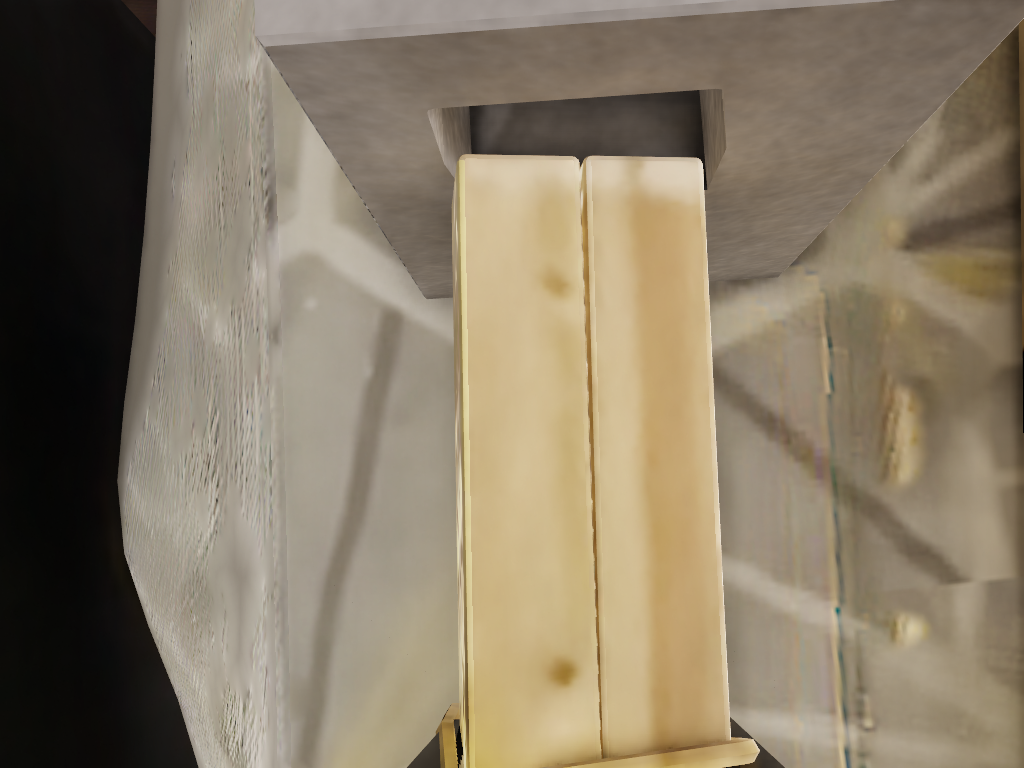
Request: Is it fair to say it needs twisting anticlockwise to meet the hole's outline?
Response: Yes
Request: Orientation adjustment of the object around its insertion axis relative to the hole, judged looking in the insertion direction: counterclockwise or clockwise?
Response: counterclockwise
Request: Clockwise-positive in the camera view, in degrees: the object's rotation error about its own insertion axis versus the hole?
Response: 8.5°
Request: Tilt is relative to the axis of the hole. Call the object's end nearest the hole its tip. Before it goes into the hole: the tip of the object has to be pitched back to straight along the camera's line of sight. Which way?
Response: Toward the lens
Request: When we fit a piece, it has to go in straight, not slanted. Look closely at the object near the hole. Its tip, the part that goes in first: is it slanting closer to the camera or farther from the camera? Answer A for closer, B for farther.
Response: B
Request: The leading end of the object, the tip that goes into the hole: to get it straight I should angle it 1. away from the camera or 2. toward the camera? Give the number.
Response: 2
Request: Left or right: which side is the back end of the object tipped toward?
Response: Left
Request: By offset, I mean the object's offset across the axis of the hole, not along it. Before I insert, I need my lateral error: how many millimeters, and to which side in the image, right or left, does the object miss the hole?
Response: 2 mm, left
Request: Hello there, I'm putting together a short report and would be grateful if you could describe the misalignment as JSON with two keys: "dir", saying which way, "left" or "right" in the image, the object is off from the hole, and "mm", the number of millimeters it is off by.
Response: {"dir": "left", "mm": 2}
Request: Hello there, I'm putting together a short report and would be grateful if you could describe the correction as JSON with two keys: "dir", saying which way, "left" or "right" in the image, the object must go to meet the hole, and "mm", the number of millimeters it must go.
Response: {"dir": "right", "mm": 2}
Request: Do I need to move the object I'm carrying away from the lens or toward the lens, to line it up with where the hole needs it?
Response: I need to move it toward the lens.
